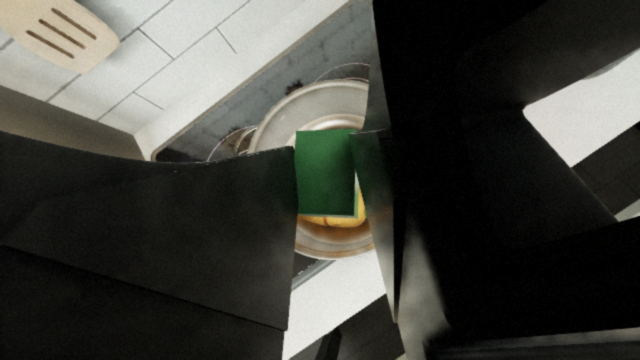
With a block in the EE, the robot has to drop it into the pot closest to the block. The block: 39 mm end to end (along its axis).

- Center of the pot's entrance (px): [330, 164]
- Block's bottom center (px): [335, 185]
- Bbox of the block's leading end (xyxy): [311, 154, 359, 218]
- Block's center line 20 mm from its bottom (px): [330, 179]
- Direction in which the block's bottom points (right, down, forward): [0.19, 0.18, 0.96]
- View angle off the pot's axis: 16°
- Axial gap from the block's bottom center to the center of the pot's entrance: 16.5 mm
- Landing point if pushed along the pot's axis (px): [338, 189]
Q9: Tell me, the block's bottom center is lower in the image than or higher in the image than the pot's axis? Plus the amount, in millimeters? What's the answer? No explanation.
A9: 16.7 mm lower
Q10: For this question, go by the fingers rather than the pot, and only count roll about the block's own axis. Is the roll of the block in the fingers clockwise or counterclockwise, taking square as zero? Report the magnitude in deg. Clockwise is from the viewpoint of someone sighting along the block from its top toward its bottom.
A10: 11° clockwise
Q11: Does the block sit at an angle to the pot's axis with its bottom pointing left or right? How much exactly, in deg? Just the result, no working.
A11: 0°
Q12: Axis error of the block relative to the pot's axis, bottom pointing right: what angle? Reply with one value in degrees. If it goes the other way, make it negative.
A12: 0
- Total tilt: 1°
